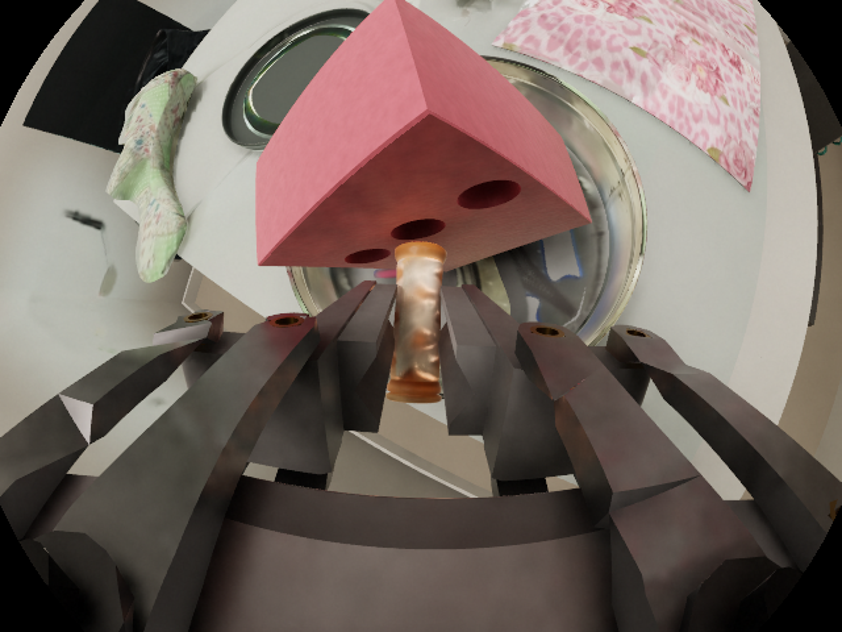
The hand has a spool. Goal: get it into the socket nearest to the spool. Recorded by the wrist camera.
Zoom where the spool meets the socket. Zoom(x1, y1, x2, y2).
zoom(300, 200, 570, 470)
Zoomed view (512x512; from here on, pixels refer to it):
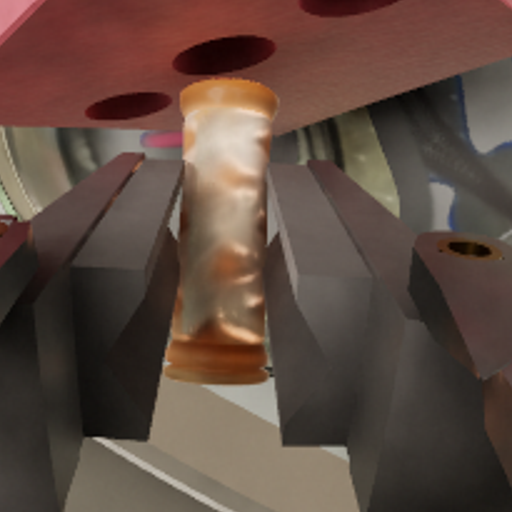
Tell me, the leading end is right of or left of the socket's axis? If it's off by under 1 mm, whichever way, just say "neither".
neither
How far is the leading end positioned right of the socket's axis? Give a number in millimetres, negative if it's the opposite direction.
-0.4
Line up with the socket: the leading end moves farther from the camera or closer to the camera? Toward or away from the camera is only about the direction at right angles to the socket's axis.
closer
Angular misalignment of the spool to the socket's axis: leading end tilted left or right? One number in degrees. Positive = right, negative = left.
+12.4
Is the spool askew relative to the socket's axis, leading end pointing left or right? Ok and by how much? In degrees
right, 12.4°
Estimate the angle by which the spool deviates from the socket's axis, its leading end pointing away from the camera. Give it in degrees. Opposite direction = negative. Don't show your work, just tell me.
+5.2
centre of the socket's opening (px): (224, 56)
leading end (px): (229, 95)
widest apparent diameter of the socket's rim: 106 px
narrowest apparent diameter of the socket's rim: 35 px
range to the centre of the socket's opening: 11.7 cm
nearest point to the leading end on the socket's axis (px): (229, 86)
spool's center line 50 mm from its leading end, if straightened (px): (275, 345)
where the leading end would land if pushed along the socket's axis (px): (224, 67)
